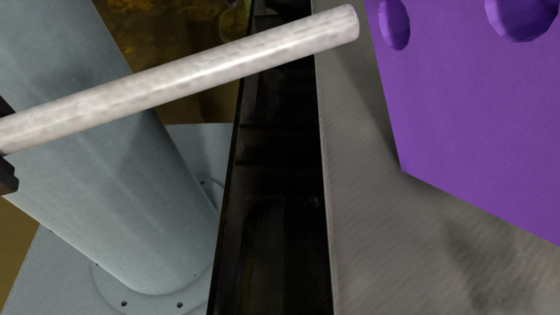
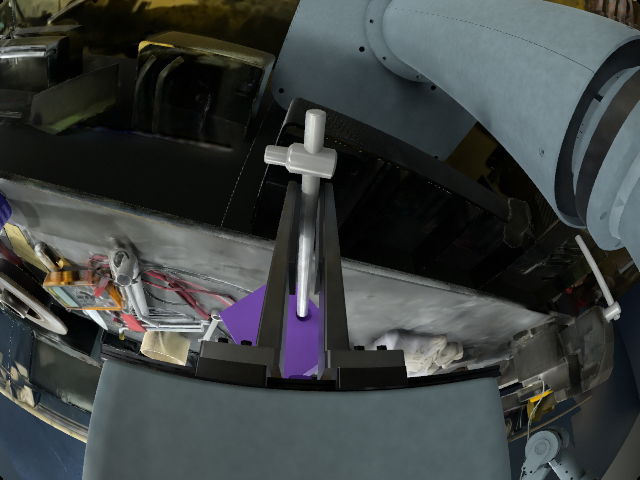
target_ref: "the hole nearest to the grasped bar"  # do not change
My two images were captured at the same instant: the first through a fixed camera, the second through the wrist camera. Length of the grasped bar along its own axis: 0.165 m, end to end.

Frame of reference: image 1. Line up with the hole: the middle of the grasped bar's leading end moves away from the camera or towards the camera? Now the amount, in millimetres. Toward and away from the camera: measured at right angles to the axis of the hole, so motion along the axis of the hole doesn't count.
3.4 mm away
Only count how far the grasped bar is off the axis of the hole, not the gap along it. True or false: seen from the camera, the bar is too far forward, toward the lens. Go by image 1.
True
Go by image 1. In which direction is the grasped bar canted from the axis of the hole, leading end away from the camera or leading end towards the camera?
Towards
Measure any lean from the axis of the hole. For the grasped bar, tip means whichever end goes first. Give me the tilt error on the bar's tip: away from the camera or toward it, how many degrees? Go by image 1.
Toward the camera, 9°
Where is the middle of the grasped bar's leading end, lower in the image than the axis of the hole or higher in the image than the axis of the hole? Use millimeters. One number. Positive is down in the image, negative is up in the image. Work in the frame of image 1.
-3.8
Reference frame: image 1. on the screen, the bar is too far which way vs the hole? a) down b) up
b
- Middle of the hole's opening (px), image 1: (393, 23)
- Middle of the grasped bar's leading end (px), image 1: (354, 20)
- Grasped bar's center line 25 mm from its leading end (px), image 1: (261, 50)
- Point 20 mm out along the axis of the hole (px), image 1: (326, 46)
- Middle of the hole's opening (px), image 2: (303, 313)
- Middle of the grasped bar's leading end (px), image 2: (302, 313)
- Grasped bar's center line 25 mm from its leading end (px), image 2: (303, 296)
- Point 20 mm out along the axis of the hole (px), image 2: (301, 303)
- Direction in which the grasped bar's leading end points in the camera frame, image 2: [-0.09, 0.71, 0.70]
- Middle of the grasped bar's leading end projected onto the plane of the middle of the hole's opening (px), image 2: (303, 319)
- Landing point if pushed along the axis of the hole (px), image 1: (396, 6)
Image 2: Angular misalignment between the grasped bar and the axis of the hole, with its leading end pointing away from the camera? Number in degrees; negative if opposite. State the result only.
-3
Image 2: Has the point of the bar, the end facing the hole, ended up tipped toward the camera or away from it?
Toward the camera
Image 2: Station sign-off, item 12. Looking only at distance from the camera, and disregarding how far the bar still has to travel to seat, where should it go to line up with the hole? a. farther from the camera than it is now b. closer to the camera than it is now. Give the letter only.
a
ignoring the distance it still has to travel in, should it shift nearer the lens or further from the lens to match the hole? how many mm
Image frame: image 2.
further from the lens, 5.0 mm
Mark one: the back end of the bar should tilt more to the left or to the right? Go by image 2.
left
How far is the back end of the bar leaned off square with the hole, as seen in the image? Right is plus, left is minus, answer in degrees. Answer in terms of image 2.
8°
